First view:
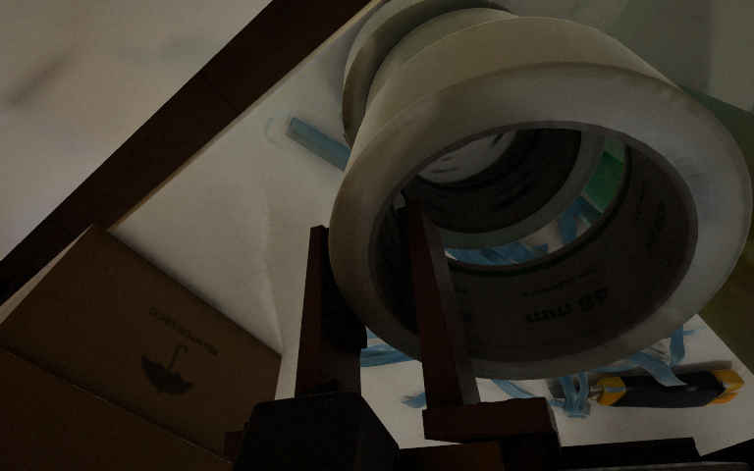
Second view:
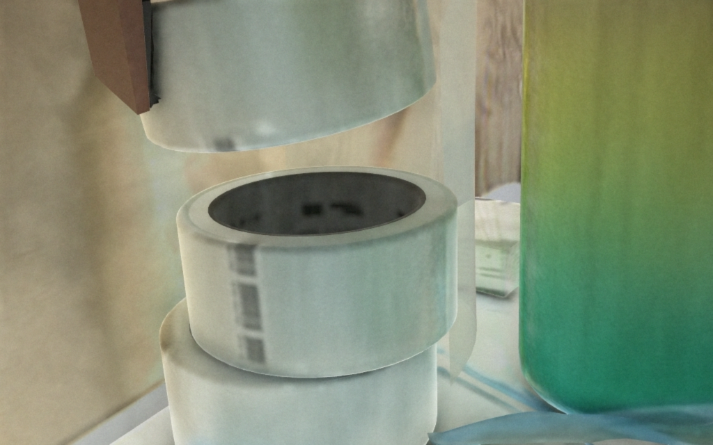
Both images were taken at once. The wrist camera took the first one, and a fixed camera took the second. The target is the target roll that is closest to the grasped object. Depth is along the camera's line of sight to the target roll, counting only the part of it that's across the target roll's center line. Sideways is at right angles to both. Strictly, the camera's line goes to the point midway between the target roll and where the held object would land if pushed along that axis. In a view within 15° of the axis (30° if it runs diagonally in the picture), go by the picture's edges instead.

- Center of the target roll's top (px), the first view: [486, 156]
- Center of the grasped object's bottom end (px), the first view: [500, 180]
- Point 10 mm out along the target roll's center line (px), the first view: [492, 167]
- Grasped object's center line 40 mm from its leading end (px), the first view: [517, 252]
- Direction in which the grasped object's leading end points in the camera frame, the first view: [0.11, -0.61, 0.79]
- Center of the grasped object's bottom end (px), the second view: [292, 101]
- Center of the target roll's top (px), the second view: [317, 199]
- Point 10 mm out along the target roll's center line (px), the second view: [315, 173]
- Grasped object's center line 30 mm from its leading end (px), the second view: [274, 19]
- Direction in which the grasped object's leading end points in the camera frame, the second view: [0.17, 0.90, 0.40]
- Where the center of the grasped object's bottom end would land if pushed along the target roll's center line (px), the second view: [299, 196]
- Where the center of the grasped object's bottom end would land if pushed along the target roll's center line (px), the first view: [477, 140]
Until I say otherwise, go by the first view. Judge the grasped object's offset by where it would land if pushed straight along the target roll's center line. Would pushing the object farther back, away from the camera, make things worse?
No
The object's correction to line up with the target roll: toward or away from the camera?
Away
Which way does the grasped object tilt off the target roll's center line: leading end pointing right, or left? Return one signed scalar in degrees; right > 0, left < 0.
+9
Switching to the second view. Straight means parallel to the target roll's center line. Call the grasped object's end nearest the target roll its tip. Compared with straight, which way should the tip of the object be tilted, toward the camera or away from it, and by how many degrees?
Toward the camera, 5°
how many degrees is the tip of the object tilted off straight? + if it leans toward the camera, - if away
-5°
